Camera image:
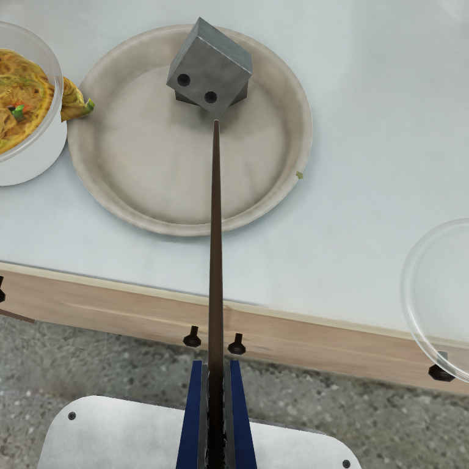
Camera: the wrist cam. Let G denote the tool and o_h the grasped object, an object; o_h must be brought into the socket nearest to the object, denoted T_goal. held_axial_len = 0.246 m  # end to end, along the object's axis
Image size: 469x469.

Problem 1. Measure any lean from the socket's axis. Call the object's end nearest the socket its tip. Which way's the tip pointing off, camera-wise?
Toward the camera.

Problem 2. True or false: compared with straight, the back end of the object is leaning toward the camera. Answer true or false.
false

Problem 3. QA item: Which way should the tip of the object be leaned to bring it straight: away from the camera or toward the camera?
The tip should be leaned 6.6° away from the camera.

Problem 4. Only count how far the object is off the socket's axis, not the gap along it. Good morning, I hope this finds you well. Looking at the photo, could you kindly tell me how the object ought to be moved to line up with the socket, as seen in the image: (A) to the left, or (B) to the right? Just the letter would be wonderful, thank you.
A
